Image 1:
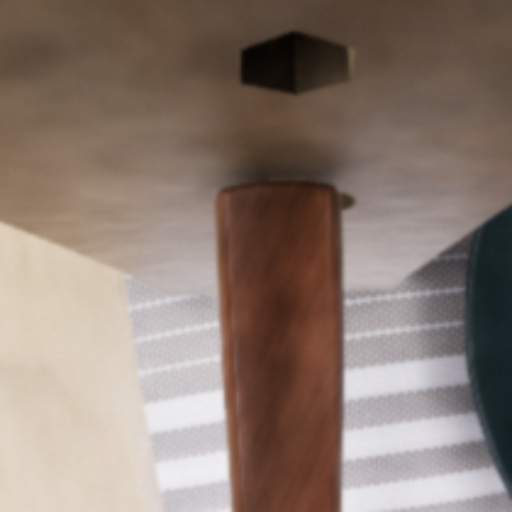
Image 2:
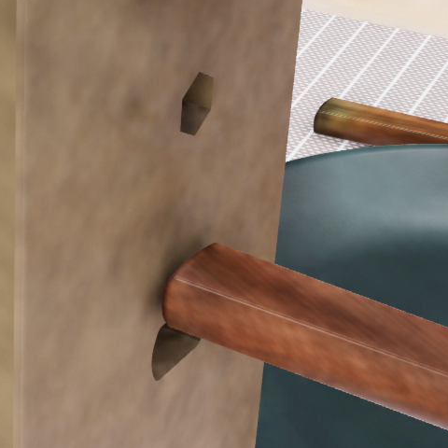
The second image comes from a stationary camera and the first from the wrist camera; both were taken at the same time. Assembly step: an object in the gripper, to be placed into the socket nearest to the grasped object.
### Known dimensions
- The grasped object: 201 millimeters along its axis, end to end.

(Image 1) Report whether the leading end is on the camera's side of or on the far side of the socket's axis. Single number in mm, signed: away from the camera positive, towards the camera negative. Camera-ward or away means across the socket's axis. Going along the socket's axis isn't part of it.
-12.4
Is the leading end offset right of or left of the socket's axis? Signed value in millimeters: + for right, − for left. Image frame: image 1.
-2.8
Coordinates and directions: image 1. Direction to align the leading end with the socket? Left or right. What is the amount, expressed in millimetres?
right, 2.8 mm
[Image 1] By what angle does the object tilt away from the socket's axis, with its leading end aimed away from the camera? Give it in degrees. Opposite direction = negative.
0
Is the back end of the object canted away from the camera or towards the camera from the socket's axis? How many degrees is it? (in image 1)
0 degrees
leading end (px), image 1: [277, 182]
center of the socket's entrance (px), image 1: [297, 203]
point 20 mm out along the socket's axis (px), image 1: [301, 328]
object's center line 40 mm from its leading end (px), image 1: [286, 479]
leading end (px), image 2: [179, 279]
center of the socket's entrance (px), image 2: [180, 336]
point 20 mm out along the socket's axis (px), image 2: [289, 377]
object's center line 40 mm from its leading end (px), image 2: [414, 364]
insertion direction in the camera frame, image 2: [-0.82, -0.33, 0.47]
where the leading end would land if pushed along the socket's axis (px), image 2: [176, 278]
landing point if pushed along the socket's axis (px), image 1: [277, 178]
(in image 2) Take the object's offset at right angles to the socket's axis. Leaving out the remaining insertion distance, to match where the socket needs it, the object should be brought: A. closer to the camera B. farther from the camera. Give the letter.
B
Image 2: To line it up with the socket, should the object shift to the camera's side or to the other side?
the other side
